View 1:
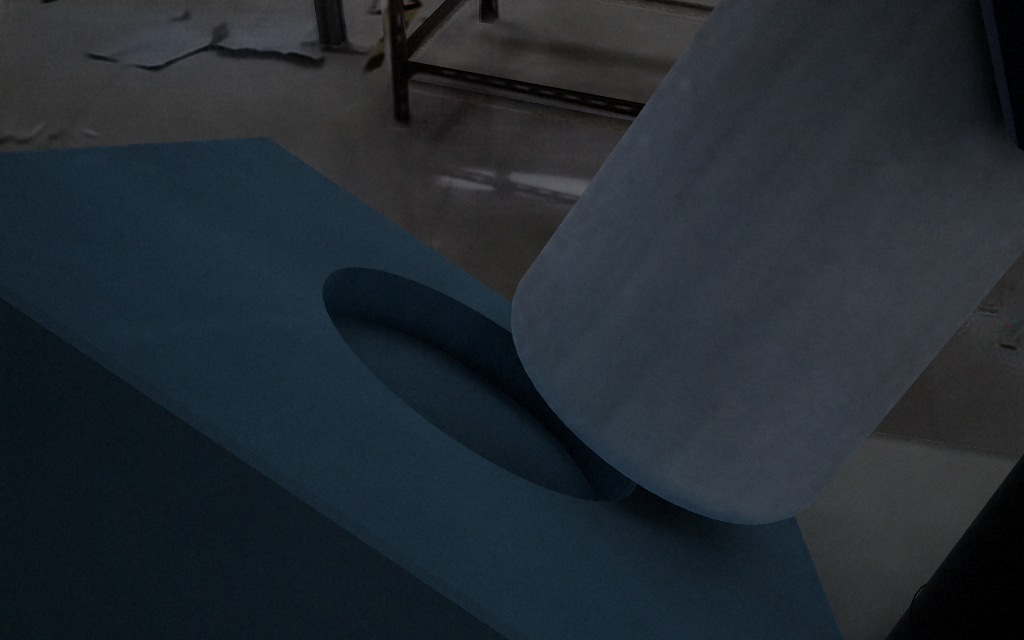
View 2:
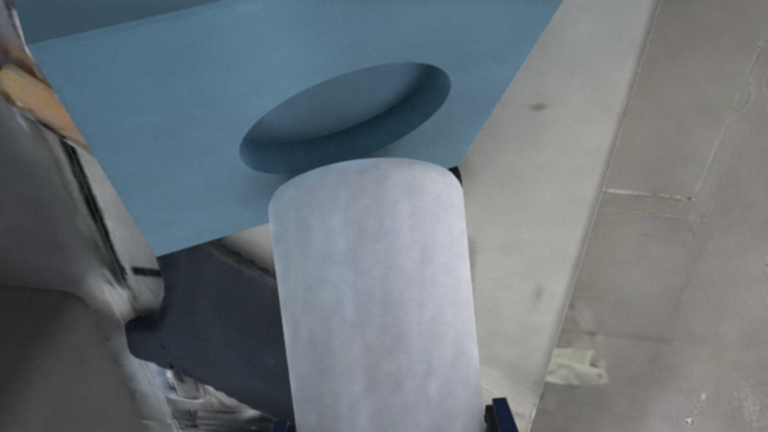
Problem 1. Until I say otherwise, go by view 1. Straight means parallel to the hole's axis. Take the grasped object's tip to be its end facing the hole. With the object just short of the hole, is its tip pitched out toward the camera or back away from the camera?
Back away from the camera
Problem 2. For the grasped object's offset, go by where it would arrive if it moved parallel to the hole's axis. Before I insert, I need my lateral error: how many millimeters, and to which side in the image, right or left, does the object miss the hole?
23.5 mm, right
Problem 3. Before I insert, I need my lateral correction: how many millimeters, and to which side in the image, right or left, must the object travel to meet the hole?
23.5 mm, left
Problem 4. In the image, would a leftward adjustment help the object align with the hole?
Yes
